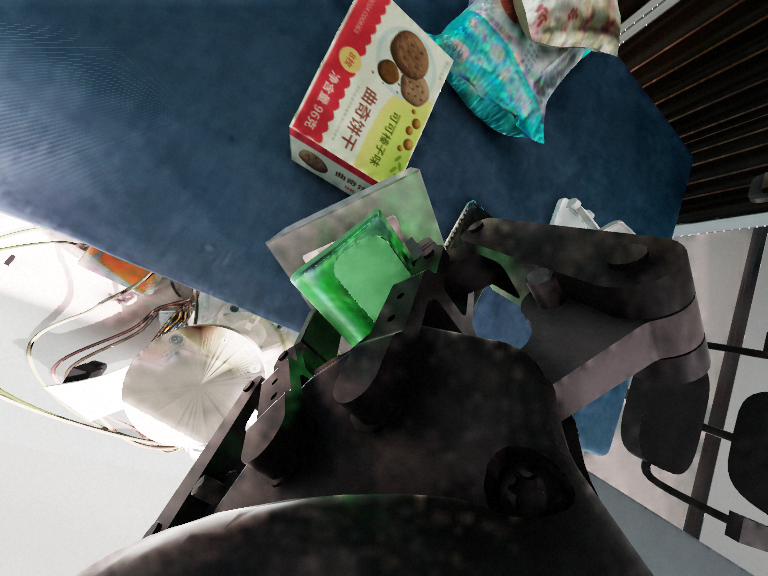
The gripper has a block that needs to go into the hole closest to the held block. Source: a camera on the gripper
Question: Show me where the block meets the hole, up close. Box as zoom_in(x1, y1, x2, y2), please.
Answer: zoom_in(260, 100, 500, 340)
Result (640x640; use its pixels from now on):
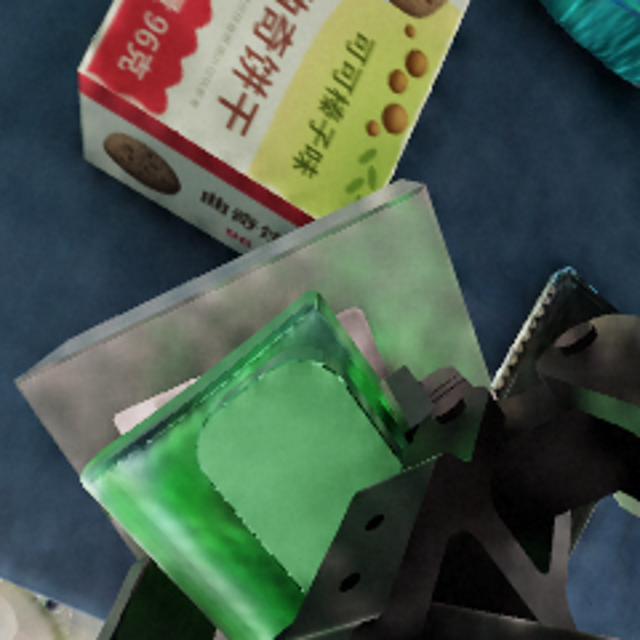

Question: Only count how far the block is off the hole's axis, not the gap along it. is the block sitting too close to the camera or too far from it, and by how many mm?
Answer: too close to the camera, 5 mm

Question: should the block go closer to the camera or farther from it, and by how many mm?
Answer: farther from the camera, 5 mm

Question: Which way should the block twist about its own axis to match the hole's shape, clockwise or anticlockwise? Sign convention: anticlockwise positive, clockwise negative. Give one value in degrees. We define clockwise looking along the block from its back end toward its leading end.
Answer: -12

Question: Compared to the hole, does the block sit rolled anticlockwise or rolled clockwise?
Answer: anticlockwise

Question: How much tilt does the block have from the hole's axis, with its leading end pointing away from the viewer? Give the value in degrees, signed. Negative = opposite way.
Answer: 7

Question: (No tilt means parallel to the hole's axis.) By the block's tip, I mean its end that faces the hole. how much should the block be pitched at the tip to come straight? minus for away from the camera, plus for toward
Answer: +7°

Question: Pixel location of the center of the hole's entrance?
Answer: x=295, y=486

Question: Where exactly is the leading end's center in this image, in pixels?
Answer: x=294, y=489

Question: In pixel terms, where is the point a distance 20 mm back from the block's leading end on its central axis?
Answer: x=290, y=522

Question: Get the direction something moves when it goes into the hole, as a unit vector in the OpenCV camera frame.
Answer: [-0.03, -0.46, 0.89]

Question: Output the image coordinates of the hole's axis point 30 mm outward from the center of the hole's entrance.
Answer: x=292, y=548

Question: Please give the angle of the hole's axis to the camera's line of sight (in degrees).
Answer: 26°

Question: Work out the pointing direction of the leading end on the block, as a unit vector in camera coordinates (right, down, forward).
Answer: [-0.01, -0.36, 0.93]

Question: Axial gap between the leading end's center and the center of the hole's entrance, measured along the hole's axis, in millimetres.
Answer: 13 mm

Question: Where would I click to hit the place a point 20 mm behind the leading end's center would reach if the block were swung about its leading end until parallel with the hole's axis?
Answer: x=292, y=532

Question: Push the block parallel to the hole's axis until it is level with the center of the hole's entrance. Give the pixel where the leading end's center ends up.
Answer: x=295, y=467
